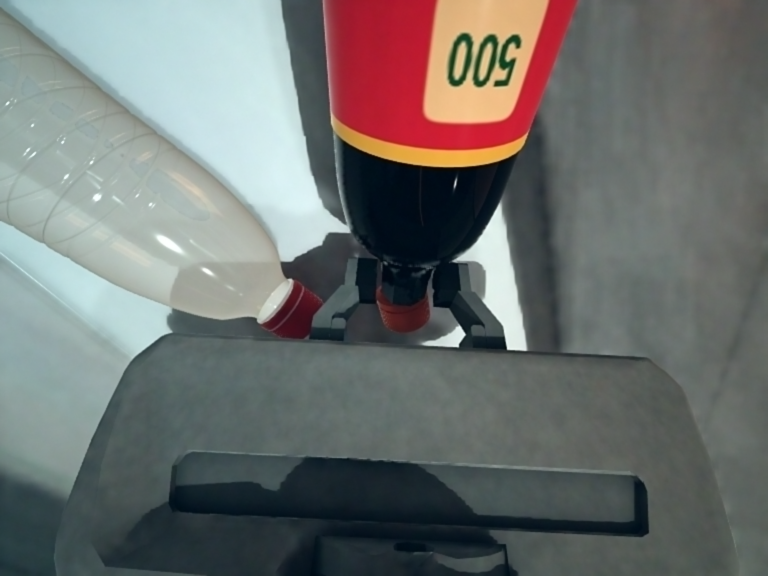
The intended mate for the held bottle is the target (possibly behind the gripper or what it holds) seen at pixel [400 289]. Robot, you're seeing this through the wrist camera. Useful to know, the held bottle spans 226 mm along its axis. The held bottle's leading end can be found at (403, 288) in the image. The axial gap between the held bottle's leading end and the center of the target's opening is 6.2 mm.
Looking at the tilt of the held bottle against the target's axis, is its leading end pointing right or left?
Left
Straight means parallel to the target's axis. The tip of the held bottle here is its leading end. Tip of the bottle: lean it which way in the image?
Right
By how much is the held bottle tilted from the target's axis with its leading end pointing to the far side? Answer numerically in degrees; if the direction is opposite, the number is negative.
+16
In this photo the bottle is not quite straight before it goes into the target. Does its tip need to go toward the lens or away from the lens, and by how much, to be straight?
Toward the lens, 16°
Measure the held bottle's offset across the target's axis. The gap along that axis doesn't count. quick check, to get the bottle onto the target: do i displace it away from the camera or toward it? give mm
away from the camera, 9 mm
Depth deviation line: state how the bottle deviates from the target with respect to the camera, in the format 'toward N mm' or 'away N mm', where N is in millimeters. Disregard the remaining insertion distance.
toward 9 mm
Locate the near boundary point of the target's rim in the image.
(403, 302)
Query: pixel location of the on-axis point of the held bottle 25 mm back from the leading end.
(408, 254)
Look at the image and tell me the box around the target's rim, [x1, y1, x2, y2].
[379, 277, 422, 303]
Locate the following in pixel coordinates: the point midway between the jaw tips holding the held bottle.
(406, 264)
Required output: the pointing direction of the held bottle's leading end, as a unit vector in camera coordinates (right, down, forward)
[-0.05, 0.67, 0.74]
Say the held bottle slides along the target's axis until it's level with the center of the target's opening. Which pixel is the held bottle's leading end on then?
(405, 298)
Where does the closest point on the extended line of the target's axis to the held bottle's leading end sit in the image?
(398, 280)
